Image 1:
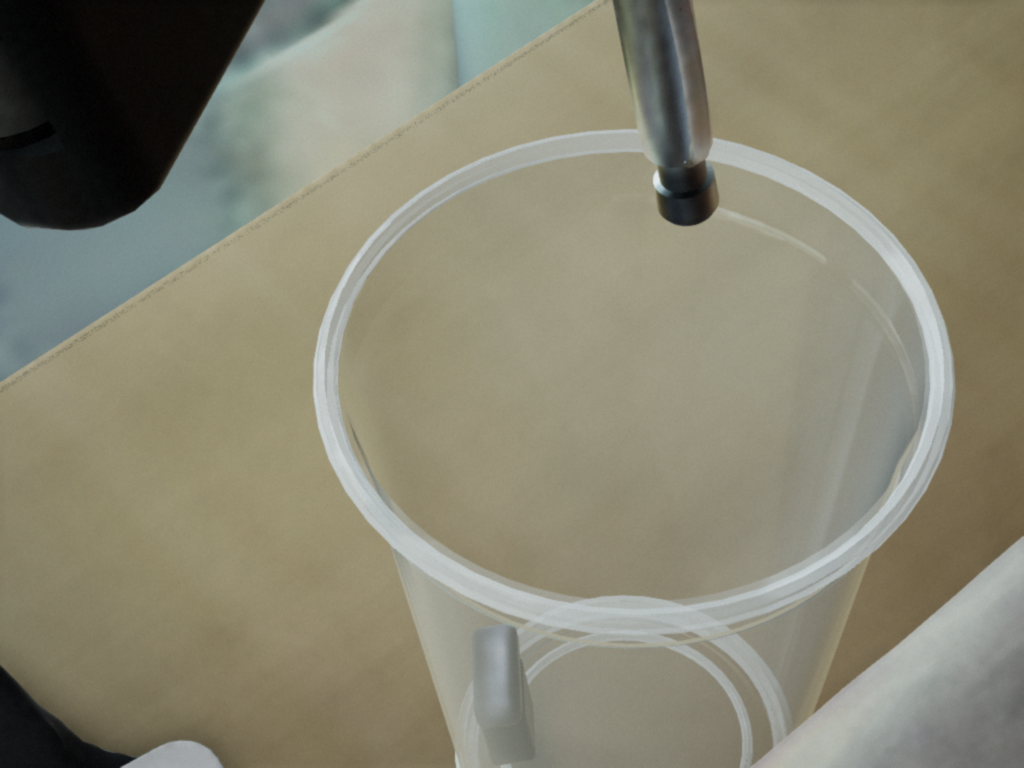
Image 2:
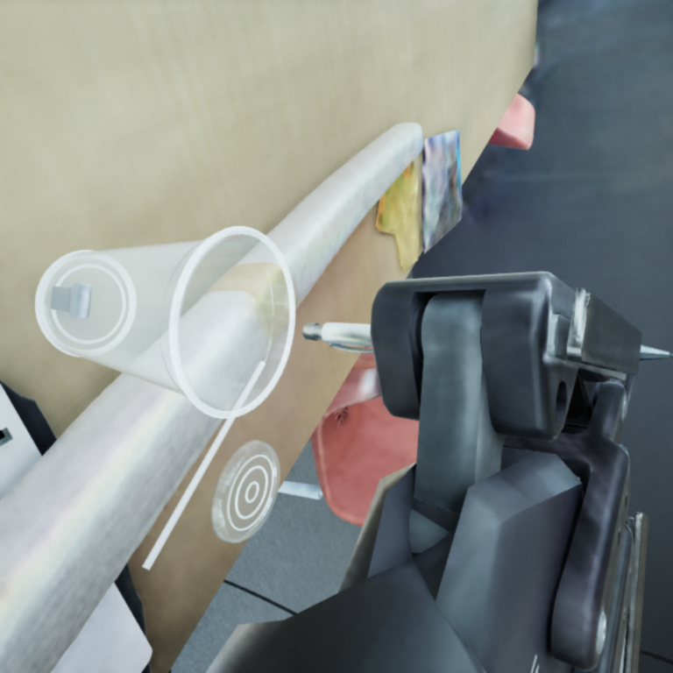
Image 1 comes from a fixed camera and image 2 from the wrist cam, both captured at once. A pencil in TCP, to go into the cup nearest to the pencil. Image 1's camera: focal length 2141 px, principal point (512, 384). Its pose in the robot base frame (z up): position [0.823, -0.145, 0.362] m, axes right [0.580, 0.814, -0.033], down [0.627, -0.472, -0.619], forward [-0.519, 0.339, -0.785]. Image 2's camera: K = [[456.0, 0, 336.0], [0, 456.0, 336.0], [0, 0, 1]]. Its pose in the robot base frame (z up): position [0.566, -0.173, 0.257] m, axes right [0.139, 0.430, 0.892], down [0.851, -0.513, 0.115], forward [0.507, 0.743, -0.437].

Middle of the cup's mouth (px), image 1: (632, 352)
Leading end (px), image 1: (689, 207)
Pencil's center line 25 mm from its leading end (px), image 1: (664, 67)
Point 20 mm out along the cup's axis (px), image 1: (633, 261)
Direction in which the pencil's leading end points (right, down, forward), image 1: [0.19, 0.65, 0.74]
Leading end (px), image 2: (307, 331)
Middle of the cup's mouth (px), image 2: (246, 324)
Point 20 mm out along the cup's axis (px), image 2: (280, 328)
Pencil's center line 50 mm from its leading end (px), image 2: (401, 336)
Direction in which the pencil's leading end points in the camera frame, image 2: [-0.82, -0.05, 0.57]
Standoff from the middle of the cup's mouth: 30 mm
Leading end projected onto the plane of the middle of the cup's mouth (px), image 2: (255, 324)
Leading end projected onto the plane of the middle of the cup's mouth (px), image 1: (682, 348)
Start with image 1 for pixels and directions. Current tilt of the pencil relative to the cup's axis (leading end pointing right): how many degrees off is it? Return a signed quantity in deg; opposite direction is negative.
9
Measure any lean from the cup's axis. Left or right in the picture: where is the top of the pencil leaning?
Left
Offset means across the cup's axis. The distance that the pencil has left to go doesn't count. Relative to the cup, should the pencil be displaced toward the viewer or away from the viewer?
Toward the viewer
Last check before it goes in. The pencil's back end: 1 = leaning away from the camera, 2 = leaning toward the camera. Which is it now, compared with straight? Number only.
1
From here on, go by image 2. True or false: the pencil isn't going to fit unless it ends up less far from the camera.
True
